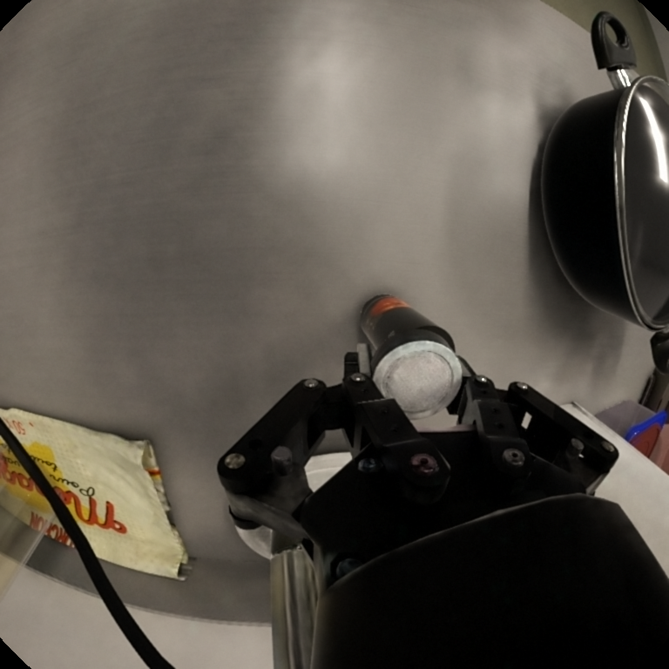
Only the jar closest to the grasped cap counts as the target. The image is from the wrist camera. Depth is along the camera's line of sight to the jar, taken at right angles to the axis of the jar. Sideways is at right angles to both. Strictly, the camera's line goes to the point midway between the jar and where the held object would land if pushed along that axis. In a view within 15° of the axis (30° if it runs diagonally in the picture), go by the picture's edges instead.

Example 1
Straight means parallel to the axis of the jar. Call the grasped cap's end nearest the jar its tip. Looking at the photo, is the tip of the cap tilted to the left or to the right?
To the right.

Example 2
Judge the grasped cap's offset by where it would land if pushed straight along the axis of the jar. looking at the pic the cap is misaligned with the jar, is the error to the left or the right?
to the left

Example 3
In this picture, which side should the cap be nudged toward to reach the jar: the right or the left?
It should be nudged toward the right.

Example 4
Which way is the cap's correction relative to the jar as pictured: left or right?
Right

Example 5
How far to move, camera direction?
19.9 mm away from the camera.

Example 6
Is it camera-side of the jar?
Yes.

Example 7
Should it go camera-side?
No.
